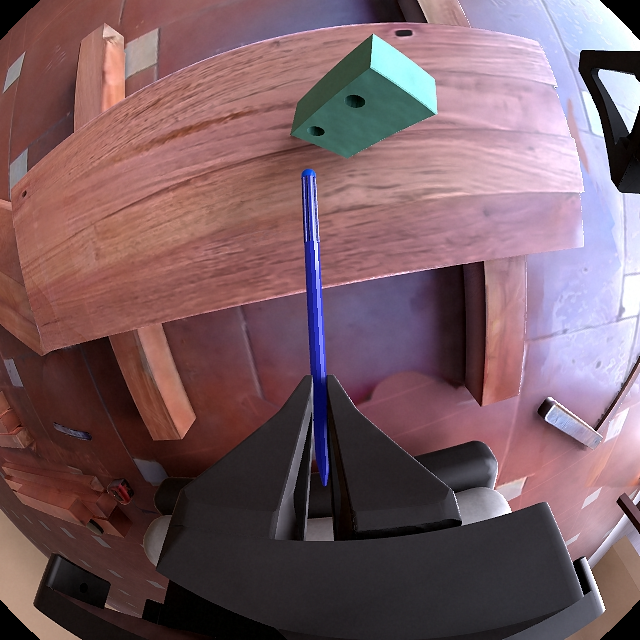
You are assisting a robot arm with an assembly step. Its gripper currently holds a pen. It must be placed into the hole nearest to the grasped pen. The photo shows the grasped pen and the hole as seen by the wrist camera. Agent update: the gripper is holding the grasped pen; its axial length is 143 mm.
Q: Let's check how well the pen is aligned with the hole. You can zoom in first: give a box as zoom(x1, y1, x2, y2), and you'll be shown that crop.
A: zoom(200, 70, 400, 270)
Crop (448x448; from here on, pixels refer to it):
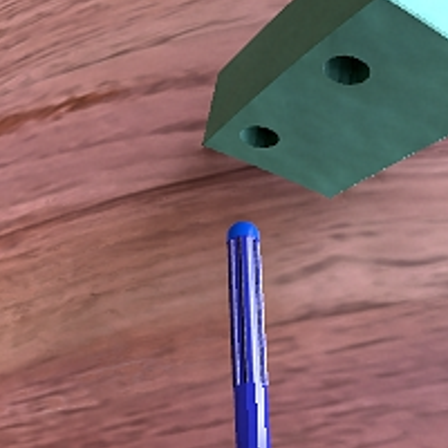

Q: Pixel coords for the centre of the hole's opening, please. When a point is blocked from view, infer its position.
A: (259, 137)

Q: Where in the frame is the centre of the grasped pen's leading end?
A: (242, 227)

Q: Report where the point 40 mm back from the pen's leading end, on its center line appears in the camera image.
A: (250, 402)

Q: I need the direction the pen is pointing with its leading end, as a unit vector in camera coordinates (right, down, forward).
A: [-0.05, -1.00, 0.08]

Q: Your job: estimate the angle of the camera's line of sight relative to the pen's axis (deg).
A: 56°

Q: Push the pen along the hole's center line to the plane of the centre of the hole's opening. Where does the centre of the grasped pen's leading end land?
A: (261, 119)

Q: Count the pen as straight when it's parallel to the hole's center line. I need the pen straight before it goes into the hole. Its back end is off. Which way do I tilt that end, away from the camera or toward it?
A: Away from the camera.

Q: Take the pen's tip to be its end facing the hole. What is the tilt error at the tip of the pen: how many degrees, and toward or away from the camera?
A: 7° away from the camera

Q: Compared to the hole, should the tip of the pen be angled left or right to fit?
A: Right.

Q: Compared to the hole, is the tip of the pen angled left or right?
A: Left.

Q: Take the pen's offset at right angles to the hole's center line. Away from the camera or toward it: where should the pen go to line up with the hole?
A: Away from it

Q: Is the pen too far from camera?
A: No

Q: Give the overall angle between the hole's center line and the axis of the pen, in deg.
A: 12°
